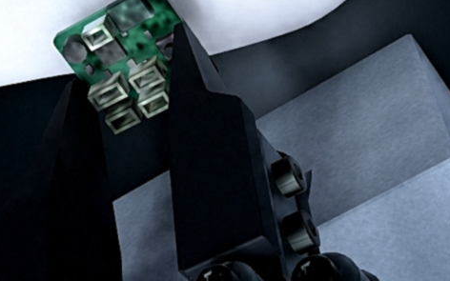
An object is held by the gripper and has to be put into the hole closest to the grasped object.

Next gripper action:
Tilt the object's back end 5° away from the camera, pivoting on its leading end. Twist it 2° counterclockwise, as seen from its back end. Then guide it straight in.
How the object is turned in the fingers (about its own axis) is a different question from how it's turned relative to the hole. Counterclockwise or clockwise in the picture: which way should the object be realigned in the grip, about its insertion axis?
counterclockwise
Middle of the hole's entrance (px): [251, 215]
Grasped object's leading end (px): [167, 106]
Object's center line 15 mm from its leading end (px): [124, 47]
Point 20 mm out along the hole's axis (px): [194, 141]
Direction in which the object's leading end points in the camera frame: [0.55, 0.79, 0.29]
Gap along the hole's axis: 29 mm
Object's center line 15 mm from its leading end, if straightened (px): [121, 47]
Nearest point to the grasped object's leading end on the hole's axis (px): [168, 106]
